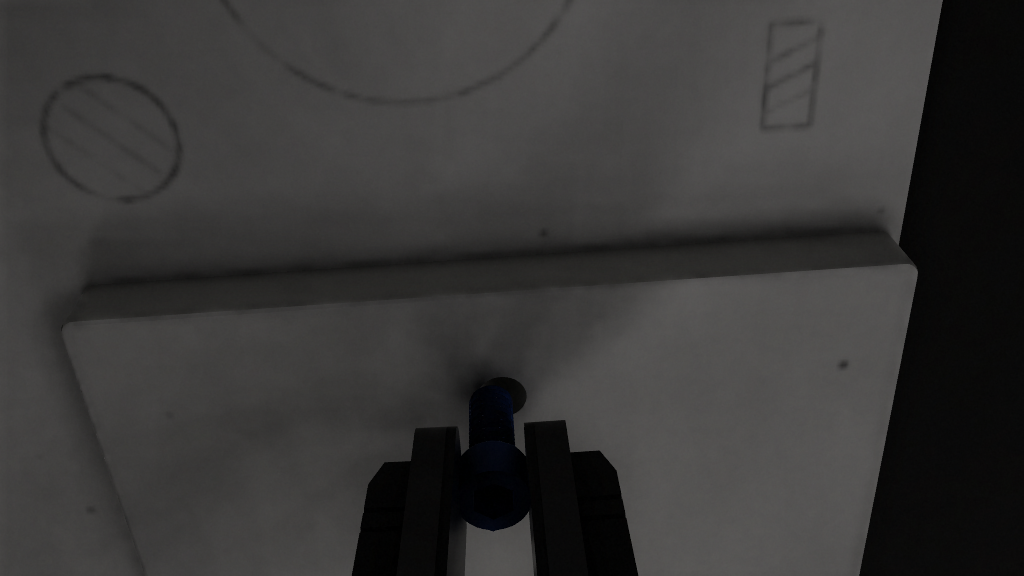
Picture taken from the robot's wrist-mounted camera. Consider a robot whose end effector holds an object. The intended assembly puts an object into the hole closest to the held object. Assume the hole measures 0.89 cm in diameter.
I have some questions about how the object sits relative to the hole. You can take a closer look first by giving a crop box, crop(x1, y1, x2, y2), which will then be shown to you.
crop(360, 350, 580, 570)
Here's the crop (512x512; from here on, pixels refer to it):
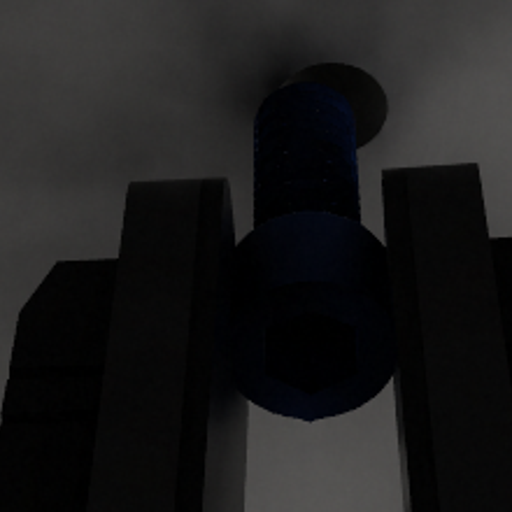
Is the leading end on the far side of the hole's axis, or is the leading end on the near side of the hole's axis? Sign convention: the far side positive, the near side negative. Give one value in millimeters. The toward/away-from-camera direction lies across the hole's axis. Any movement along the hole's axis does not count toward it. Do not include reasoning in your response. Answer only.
-0.4
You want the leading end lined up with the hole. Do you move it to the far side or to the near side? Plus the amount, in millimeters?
far side, 0.4 mm
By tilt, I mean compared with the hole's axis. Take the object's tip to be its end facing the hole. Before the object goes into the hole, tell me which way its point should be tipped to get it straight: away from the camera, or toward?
Toward
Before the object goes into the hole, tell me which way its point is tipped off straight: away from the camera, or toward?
Away
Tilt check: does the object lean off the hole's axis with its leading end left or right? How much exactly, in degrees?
right, 0.9°
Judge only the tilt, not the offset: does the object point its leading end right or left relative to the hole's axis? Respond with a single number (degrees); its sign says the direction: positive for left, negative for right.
-0.9
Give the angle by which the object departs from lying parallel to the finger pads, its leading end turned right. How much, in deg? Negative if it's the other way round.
-0.8
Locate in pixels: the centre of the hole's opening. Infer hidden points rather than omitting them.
x=330, y=110
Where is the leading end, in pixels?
x=304, y=119
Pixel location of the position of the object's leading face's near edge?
x=301, y=77
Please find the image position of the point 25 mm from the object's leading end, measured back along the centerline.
x=310, y=325
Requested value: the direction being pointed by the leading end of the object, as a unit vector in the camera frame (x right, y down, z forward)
[-0.04, -0.47, 0.88]
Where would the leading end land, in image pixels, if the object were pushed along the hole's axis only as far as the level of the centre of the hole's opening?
x=303, y=108
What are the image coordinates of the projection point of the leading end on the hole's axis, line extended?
x=331, y=122
